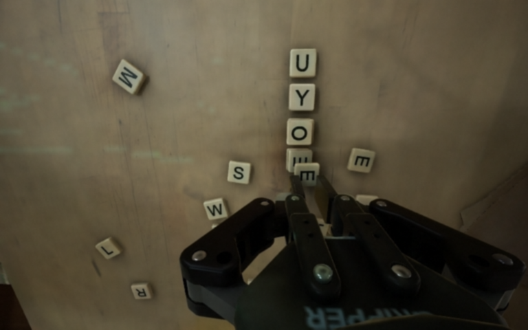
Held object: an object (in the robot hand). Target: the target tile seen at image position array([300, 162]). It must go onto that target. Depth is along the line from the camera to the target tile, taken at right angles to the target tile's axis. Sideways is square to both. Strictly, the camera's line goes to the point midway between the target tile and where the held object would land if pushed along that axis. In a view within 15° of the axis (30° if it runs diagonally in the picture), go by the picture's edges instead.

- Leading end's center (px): (306, 173)
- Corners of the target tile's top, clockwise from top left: (289, 150), (313, 150), (311, 173), (288, 172)
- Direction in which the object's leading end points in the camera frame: [0.00, -0.29, 0.96]
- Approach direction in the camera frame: [0.03, -0.31, 0.95]

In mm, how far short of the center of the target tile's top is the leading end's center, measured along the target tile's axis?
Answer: Unclear at this size: about 0 to 11 mm. A closer look would help.
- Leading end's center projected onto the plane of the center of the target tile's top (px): (305, 171)

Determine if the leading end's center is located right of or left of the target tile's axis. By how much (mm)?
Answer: 0 mm

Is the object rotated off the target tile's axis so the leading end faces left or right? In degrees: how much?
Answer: Hard to tell from this view: somewhere between 14 deg left and 17 deg right. I'd look again from closer, or from another side.

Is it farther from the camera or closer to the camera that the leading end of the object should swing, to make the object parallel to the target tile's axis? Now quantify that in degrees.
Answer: Can't tell exactly from this view: somewhere between 15 deg closer and 17 deg farther. I'd look again from closer, or from another side.

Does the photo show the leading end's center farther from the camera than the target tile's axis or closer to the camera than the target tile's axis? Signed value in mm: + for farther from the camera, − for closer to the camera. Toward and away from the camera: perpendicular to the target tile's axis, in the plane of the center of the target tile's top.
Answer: +9

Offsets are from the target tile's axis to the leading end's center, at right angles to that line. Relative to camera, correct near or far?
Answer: Near

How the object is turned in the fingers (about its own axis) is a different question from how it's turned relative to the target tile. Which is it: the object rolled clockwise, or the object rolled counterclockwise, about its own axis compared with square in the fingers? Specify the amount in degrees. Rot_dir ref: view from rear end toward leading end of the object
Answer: Counterclockwise, 1 deg

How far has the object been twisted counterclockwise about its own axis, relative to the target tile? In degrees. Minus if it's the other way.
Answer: +1
